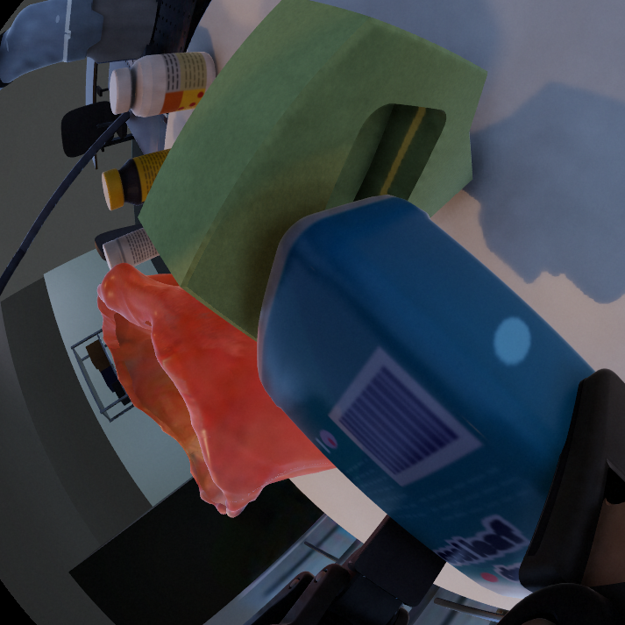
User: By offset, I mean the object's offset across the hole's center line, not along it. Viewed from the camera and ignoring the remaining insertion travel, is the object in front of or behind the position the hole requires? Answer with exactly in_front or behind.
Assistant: in_front

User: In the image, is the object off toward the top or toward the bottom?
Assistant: Bottom
